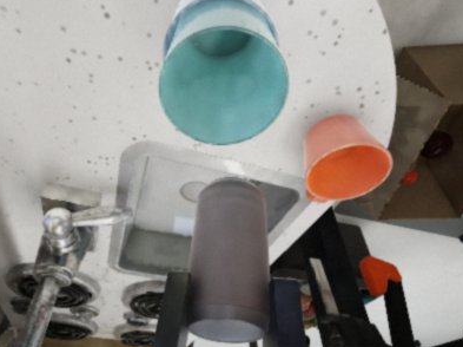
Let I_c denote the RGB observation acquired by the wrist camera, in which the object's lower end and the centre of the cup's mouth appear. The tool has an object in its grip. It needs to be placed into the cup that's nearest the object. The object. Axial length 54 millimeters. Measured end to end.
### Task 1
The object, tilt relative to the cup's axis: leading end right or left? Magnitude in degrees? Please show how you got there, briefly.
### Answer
Leading end at (231, 196)
50 mm back along its center line: (226, 319)
If it were straight, that would be at (236, 320)
The difference has a component of 10.1 px left
At about 3.23 px/mm, that's 10.1 / 3.23 = 3.1 mm
Its back end leans asin(3.1 / 50) = 4° that way, so its leading end points right
=> Right, 4 deg
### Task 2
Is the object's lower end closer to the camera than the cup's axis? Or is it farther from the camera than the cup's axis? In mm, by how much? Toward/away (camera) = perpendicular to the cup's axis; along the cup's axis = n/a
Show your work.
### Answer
Leading end at (231, 196), cup at (223, 94)
Gap along the axis ≈ 20.6 mm
Pushed straight in, it lands at (229, 162)
Its miss has a component of 66.9 px farther from the camera
Scale that way ≈ 1.95 px/mm
Offset = 66.9 / 1.95 = 34.3 mm
=> Farther, 34.3 mm
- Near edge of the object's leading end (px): (230, 175)
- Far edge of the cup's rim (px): (225, 142)
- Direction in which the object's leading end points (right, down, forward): [0.08, -0.77, 0.63]
